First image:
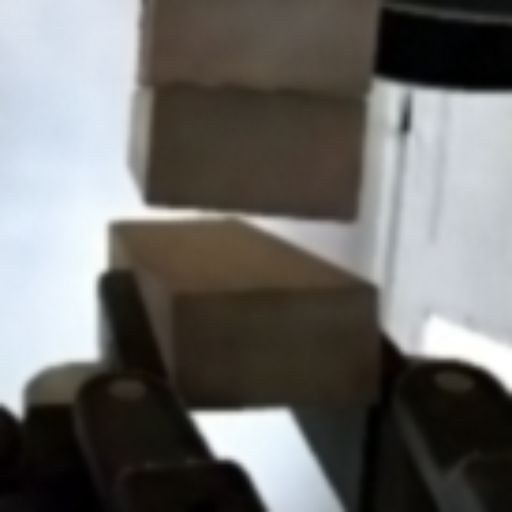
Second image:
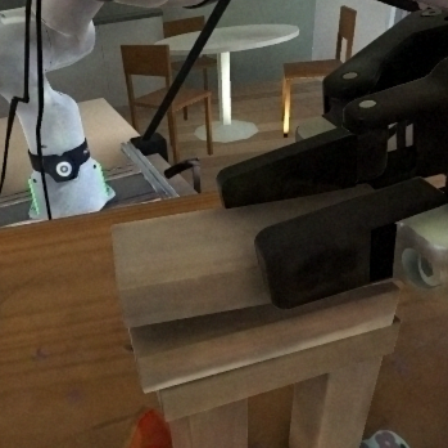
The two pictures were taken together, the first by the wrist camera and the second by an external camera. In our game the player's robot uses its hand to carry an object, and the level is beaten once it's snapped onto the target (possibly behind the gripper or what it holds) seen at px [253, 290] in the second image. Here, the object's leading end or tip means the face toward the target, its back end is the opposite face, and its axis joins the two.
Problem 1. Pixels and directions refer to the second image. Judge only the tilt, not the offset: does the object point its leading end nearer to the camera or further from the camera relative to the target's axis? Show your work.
If it were straight, the object would be seen about 50° from end-on
It's seen about 44° from end-on
Its back end leans 50 - 44 = 6° nearer to the camera, so its leading end points further from the camera
Answer: Further
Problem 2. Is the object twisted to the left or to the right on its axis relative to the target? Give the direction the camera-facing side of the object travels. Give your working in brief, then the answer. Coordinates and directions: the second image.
Across its leading end, its midline runs from (121, 292) to (382, 247)
Matched to the target, that would run from (122, 302) to (374, 239)
So it's rolled about 5° to the left
Answer: Left
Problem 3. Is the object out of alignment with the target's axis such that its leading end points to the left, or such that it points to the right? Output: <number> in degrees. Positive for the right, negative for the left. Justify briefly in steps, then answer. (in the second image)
Leading end at (253, 269)
10 mm back along its center line: (255, 242)
If it were straight, that would be at (254, 240)
The difference has a component of 1.9 px to the right
At about 3.9 px/mm, that's 1.9 / 3.9 = 0.5 mm
Its back end leans asin(0.5 / 10) = 3° that way, so its leading end points to the left
Answer: -3
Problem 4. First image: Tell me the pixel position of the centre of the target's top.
(215, 189)
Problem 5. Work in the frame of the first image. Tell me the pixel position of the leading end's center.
(213, 245)
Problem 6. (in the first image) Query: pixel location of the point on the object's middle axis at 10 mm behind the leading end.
(214, 311)
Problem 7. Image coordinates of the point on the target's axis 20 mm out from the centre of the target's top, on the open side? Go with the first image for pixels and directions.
(204, 320)
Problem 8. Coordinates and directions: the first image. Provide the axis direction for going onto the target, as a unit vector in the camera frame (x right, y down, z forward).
[0.07, -0.99, -0.08]
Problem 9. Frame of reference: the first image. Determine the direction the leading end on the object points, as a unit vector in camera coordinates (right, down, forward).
[-0.03, -1.00, -0.07]
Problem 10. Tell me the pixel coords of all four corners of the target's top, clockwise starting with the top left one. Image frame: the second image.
(119, 292), (342, 237), (404, 288), (134, 361)
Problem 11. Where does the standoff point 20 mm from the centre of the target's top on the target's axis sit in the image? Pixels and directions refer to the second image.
(254, 234)
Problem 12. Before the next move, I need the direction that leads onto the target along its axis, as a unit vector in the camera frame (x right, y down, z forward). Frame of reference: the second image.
[0.13, 0.87, 0.47]
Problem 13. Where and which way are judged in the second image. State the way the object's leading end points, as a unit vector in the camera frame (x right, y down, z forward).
[0.11, 0.82, 0.56]
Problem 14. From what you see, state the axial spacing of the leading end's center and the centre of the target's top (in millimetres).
8.5 mm
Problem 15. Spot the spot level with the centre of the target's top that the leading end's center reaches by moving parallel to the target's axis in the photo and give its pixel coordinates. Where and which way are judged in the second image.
(253, 291)
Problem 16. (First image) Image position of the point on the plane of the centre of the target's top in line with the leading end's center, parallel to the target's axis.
(218, 189)
